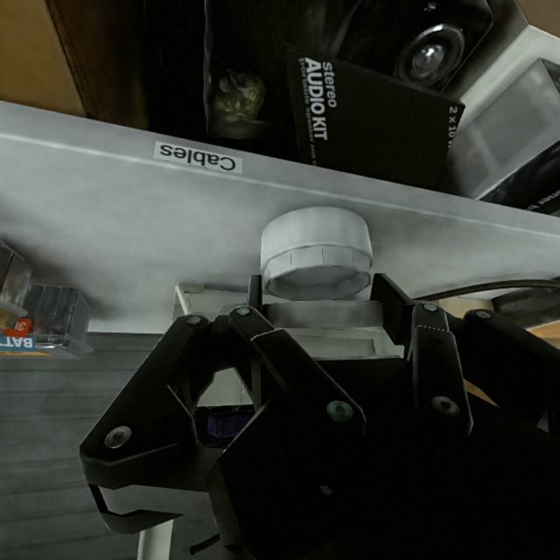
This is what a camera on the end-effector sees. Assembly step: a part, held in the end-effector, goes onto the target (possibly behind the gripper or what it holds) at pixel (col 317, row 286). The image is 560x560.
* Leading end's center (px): (319, 303)
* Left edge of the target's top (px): (265, 290)
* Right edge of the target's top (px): (372, 282)
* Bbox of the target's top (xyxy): [265, 264, 371, 301]
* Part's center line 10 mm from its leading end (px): (319, 322)
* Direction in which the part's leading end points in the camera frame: [-0.02, -0.99, 0.12]
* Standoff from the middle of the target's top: 8.9 mm
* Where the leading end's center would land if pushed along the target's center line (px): (318, 287)
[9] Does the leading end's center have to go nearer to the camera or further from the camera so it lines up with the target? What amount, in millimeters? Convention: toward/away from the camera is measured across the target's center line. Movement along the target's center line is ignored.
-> 2.3 mm nearer
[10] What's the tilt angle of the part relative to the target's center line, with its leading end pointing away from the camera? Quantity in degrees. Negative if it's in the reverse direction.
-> -14
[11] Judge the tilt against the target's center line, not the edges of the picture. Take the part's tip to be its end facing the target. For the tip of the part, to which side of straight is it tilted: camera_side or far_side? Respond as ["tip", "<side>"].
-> ["tip", "camera_side"]
